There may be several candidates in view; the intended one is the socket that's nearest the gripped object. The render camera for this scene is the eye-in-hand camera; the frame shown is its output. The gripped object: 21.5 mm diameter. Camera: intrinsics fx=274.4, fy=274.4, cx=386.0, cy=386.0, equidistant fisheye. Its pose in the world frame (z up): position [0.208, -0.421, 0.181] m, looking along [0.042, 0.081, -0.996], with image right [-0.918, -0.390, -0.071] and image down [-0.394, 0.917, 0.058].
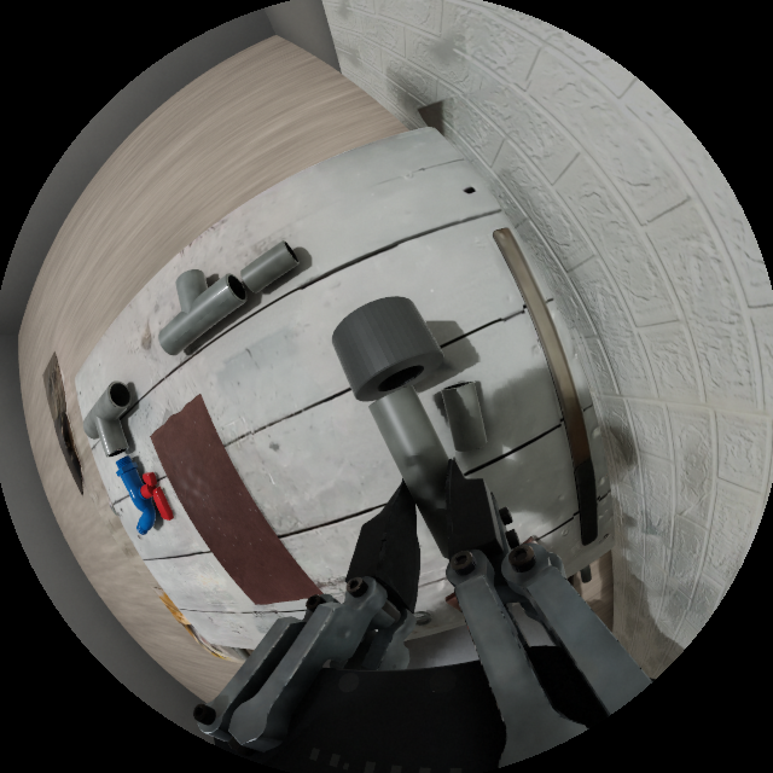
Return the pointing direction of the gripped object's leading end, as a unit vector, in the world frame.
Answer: [0.76, -0.63, -0.17]

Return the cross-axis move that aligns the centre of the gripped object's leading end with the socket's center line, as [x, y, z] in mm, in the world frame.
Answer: [-5.6, -4.8, -3.9]

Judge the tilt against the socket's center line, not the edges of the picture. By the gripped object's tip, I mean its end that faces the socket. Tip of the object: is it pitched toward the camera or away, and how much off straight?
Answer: Toward, 7°

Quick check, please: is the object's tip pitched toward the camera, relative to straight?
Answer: Yes

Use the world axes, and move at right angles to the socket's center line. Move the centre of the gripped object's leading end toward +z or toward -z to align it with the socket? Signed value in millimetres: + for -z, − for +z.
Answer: 3.9

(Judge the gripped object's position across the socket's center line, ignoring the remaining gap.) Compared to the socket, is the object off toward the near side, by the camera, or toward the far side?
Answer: Toward the near side, 3.6 mm.
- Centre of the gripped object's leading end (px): (390, 396)
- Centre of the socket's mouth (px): (400, 379)
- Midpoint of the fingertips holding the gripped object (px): (430, 469)
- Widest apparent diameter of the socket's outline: 52 px
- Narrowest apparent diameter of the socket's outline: 14 px
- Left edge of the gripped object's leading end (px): (368, 407)
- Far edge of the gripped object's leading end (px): (392, 398)
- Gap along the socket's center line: 6.0 mm
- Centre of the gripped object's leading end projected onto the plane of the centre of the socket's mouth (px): (384, 384)
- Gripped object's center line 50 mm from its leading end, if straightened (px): (440, 501)
